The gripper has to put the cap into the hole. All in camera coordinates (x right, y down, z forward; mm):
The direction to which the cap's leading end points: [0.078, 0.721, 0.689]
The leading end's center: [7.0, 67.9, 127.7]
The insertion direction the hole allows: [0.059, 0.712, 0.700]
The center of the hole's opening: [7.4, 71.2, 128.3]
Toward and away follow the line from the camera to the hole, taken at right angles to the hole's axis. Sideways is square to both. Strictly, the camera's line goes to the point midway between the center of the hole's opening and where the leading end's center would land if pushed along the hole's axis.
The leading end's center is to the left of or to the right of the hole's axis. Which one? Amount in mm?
left, 0.2 mm
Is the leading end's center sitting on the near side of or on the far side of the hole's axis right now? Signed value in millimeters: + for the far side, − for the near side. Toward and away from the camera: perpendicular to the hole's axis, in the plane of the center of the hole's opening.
+1.9
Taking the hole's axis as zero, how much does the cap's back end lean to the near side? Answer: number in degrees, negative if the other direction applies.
-0.8
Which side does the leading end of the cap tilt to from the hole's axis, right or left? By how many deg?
right, 1.1 degrees
